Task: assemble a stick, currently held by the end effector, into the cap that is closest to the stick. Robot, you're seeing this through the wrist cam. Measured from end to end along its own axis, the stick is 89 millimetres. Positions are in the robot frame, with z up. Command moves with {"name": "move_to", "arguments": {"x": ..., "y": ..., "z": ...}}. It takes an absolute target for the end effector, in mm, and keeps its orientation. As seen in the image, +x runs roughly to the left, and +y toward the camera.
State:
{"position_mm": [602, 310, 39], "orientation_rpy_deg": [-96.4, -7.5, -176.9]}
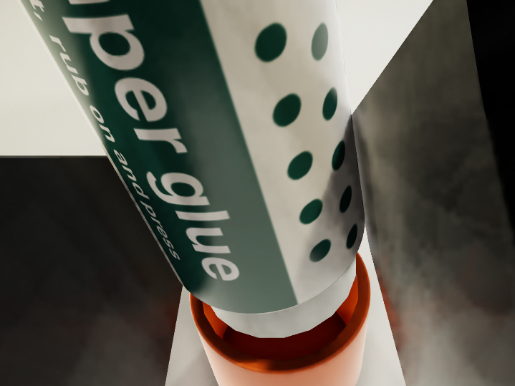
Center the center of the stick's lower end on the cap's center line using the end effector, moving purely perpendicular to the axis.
{"name": "move_to", "arguments": {"x": 602, "y": 310, "z": 39}}
